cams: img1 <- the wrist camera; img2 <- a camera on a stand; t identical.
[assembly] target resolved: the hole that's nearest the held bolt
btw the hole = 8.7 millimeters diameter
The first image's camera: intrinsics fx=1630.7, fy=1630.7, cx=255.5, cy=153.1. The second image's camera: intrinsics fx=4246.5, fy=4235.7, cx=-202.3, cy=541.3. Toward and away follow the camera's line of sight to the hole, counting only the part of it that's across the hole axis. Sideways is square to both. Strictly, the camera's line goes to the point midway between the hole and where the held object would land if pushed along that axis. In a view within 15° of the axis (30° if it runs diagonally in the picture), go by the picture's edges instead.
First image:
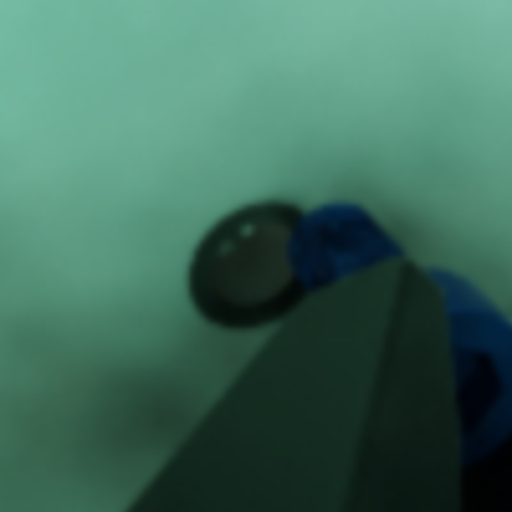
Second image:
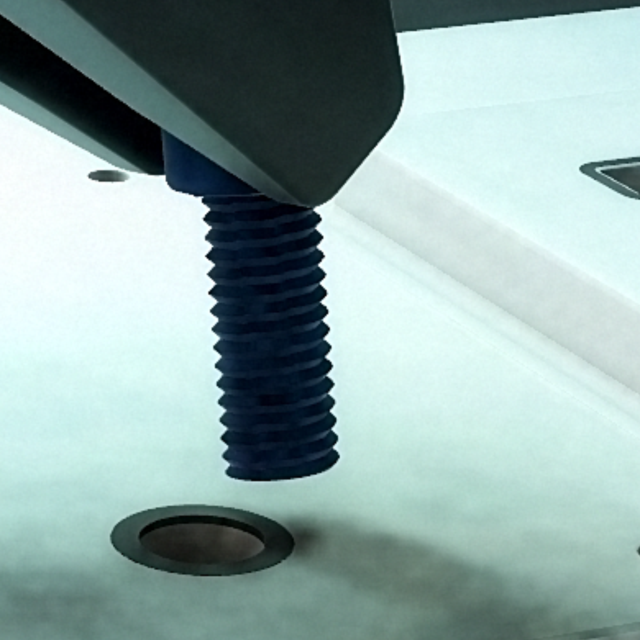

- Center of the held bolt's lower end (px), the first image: [332, 243]
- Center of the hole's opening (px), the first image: [256, 266]
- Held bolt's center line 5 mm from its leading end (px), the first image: [350, 265]
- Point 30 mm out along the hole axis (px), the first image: [414, 467]
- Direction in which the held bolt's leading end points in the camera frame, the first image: [-0.26, -0.32, 0.91]
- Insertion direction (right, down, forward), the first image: [-0.38, -0.43, 0.82]
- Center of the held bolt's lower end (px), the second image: [281, 467]
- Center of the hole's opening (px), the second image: [202, 539]
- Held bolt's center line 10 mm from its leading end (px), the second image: [270, 327]
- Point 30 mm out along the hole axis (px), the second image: [221, 125]
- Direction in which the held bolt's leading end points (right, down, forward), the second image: [0.10, 0.97, 0.24]
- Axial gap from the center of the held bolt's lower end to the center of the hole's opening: 4.3 mm
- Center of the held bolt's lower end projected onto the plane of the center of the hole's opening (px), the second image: [278, 523]
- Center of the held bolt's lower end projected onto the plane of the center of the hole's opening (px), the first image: [311, 220]
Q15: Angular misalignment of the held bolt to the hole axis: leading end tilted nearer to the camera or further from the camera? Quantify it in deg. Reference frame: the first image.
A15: 11 deg further
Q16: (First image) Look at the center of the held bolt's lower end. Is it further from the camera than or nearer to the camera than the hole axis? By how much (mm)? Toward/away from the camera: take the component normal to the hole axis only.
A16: 0.0 mm
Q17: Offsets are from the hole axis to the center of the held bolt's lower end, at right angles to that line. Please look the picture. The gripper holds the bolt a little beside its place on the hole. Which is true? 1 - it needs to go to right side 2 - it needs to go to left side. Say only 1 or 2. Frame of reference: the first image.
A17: 2
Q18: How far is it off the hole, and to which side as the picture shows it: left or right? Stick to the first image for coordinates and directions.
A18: 6.3 mm to the right
